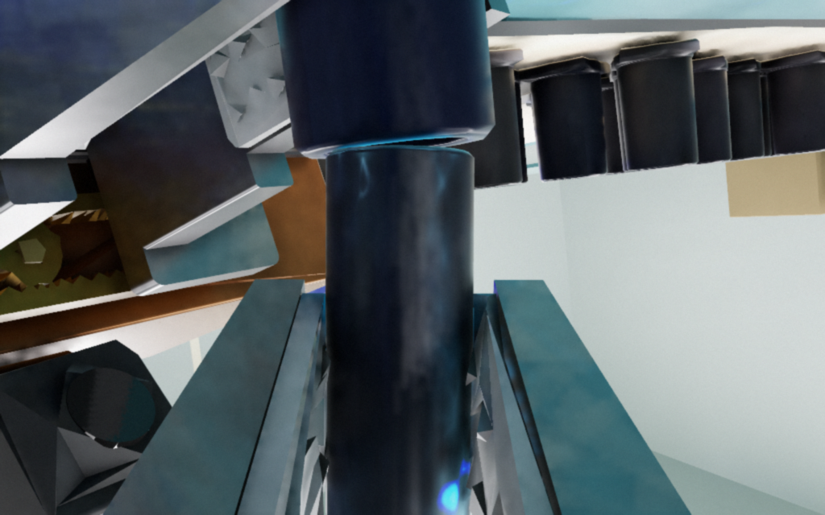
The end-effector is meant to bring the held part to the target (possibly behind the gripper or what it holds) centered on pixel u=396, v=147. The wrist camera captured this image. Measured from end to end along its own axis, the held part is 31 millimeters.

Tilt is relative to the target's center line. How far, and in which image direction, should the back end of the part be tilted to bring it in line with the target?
7° to the right

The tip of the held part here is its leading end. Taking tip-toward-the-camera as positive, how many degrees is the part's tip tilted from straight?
-3 degrees

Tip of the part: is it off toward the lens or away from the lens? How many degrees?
Away from the lens, 3°

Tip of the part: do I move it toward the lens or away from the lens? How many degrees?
Toward the lens, 3°

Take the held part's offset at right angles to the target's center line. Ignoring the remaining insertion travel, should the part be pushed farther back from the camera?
Yes.
